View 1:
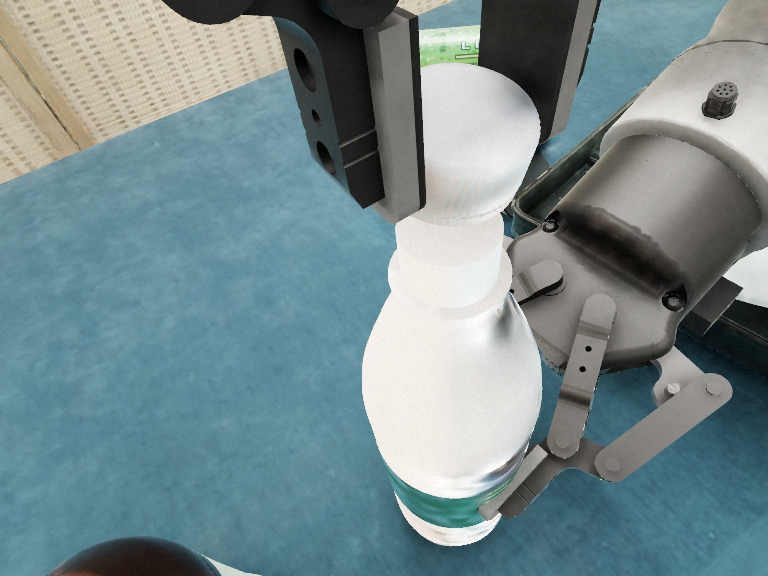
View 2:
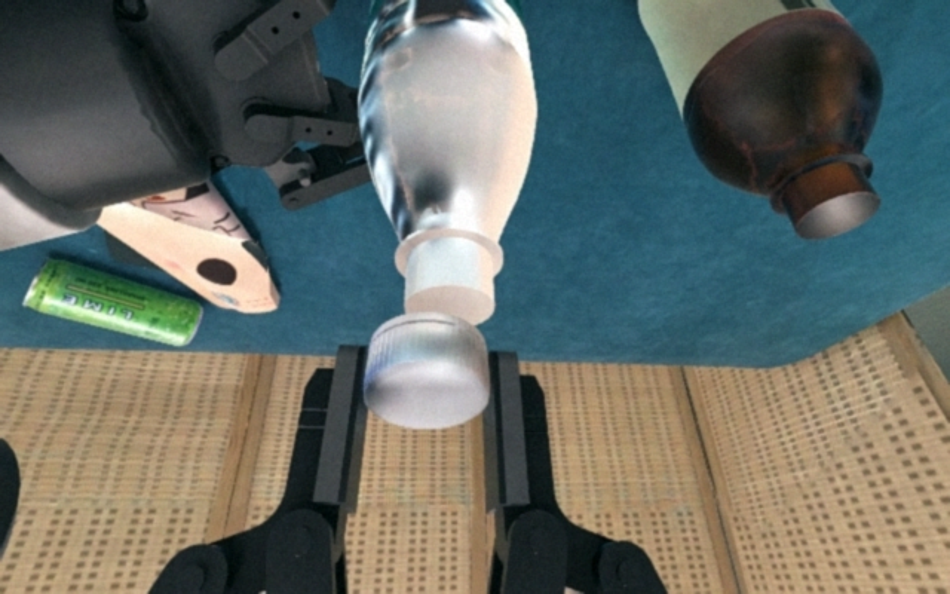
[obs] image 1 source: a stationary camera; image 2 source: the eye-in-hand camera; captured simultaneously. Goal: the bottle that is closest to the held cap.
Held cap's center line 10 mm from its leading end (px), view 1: [454, 138]
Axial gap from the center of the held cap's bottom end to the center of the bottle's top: 9 mm
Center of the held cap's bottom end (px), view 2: [428, 348]
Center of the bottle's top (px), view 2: [449, 309]
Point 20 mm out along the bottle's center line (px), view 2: [450, 377]
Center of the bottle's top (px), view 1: [448, 225]
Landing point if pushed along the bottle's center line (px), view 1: [447, 199]
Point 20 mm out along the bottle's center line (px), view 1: [448, 154]
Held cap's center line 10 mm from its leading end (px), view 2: [427, 378]
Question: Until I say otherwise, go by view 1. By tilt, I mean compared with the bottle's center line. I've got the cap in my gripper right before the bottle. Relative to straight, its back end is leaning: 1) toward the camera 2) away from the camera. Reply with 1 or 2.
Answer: 1
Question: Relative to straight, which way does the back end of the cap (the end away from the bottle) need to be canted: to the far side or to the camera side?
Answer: Far side
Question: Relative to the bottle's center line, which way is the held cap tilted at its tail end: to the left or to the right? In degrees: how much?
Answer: 8° right
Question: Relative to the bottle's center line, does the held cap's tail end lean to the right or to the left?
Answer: Right
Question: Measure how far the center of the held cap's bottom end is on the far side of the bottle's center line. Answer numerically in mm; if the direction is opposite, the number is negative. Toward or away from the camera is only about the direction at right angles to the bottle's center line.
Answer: 9
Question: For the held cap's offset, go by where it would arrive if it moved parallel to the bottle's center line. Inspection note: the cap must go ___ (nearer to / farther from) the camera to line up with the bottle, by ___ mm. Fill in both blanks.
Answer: Nearer to, 9 mm
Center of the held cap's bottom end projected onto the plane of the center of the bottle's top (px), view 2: [429, 320]
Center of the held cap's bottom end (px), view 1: [447, 171]
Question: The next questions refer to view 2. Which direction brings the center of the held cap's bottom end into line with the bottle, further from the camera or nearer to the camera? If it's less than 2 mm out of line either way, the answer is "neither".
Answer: Nearer
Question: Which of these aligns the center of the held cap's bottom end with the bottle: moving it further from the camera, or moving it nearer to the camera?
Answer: Nearer
